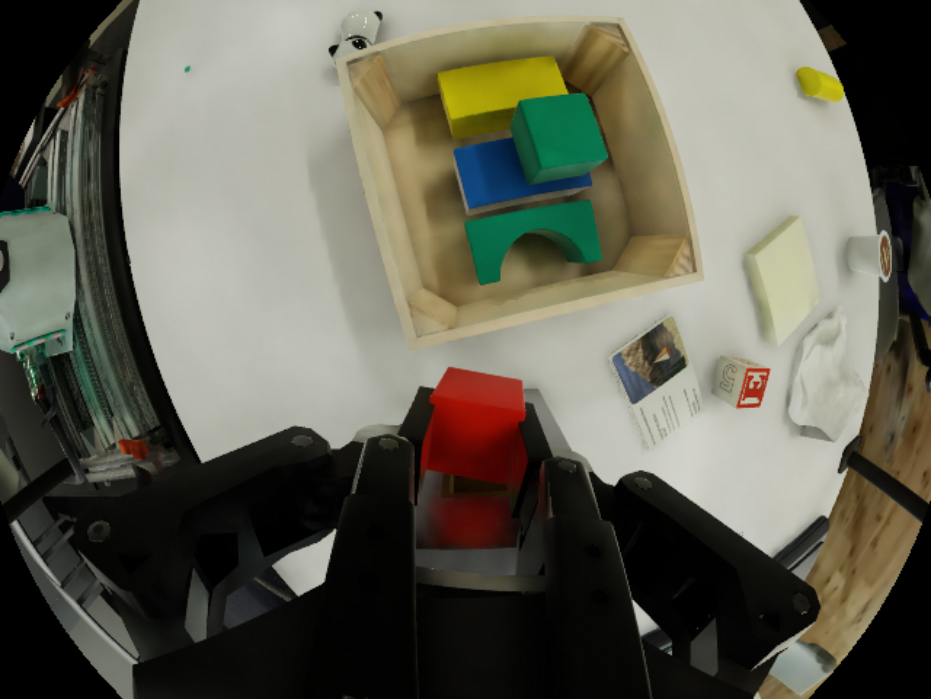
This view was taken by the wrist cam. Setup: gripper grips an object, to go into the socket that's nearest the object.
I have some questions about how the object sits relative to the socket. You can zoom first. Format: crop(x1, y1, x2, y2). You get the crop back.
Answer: crop(360, 360, 560, 560)
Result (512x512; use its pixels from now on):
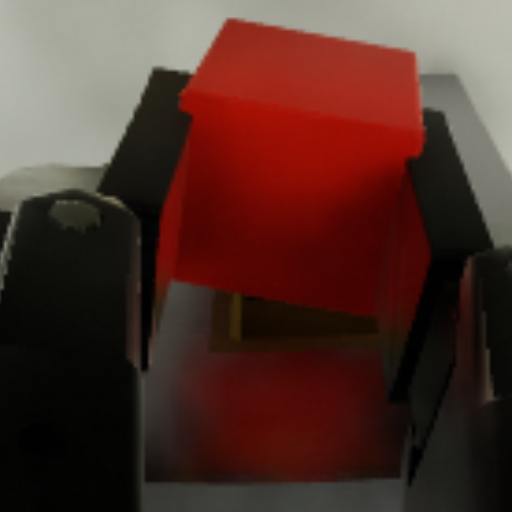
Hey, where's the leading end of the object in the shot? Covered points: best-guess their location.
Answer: [281, 243]
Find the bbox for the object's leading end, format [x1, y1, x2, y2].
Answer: [159, 177, 381, 322]
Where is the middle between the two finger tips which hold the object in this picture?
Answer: [287, 155]
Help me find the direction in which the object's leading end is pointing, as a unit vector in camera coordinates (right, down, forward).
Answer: [-0.15, 0.95, 0.26]
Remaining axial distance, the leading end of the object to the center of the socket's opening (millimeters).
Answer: 5.4 mm
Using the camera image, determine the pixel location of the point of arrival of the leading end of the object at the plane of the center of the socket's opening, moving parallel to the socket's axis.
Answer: [282, 273]
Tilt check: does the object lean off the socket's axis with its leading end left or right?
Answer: left
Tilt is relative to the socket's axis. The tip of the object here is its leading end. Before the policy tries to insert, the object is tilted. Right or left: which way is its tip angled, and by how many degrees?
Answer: Left, 10 degrees
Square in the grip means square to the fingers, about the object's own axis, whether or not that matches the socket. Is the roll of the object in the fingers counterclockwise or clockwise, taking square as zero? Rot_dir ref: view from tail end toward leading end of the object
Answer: clockwise
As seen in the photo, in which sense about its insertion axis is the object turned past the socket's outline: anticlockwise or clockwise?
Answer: clockwise
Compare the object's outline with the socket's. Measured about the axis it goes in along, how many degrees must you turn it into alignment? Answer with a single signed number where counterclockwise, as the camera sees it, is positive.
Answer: +7 degrees
